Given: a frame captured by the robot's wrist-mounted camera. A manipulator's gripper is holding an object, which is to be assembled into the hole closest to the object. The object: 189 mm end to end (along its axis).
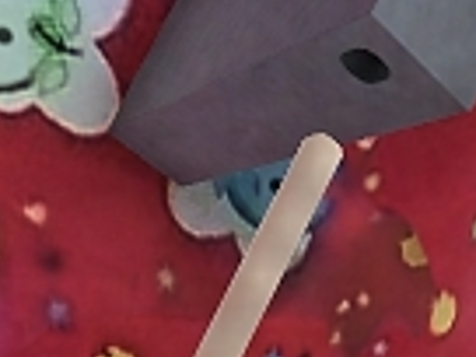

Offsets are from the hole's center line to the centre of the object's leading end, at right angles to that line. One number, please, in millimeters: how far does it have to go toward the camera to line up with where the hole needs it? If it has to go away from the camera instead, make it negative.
+2.5 mm
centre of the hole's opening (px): [365, 66]
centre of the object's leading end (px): [325, 143]
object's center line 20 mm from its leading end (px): [251, 288]
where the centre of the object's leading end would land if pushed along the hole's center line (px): [358, 76]
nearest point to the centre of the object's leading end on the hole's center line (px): [330, 135]
